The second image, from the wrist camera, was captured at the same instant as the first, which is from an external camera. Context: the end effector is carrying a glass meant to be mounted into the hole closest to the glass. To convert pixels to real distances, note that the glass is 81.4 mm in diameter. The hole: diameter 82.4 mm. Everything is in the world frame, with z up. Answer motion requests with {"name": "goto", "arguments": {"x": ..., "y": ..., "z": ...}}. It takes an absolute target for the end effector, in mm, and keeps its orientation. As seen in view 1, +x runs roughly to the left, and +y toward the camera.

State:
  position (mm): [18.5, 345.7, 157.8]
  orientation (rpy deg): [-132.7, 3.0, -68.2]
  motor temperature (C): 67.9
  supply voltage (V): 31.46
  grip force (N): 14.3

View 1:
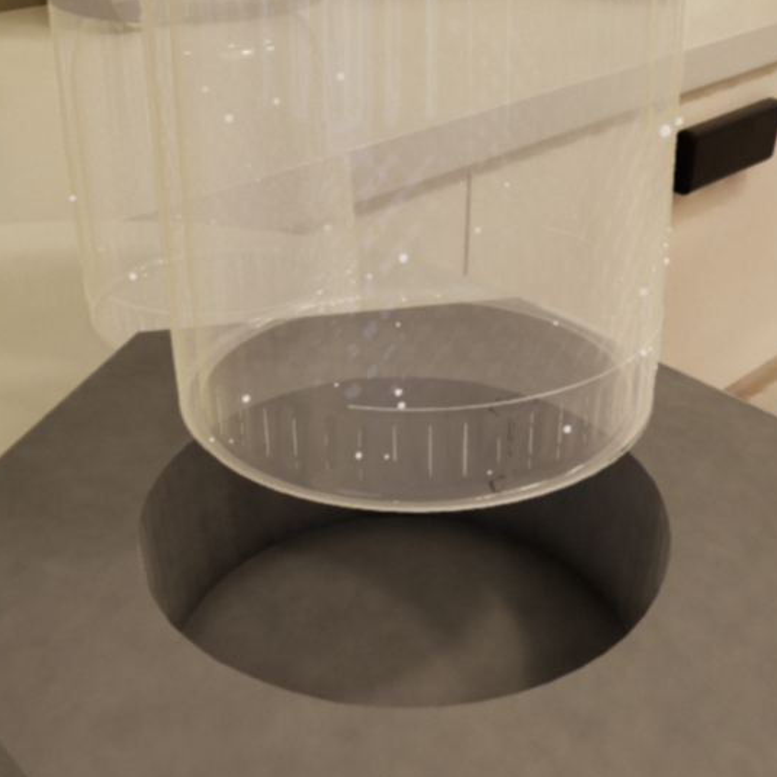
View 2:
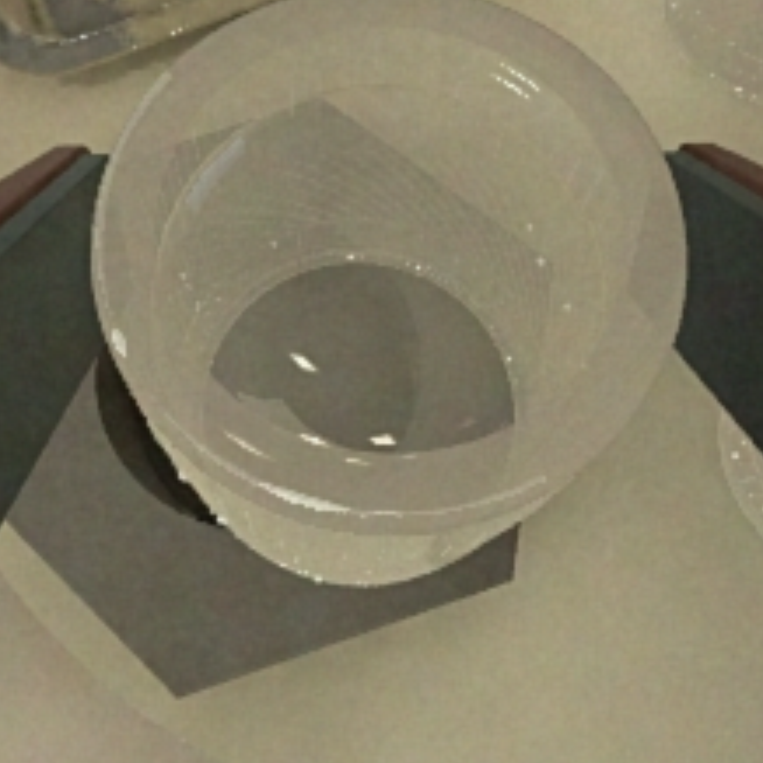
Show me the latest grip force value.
14.3 N

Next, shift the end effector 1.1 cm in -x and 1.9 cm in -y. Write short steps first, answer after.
Now at [18.5, 345.7, 157.8]
Move by [-11.0, -19.0, 0.0]
x: 18.5 - 11.0 = 7.5
y: 345.7 - 19.0 = 326.7
z: 157.8 + 0.0 = 157.8
So: {"name": "goto", "arguments": {"x": 7.5, "y": 326.7, "z": 157.8}}

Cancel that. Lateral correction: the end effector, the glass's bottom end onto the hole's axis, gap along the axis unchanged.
{"name": "goto", "arguments": {"x": 21.5, "y": 374.1, "z": 157.8}}
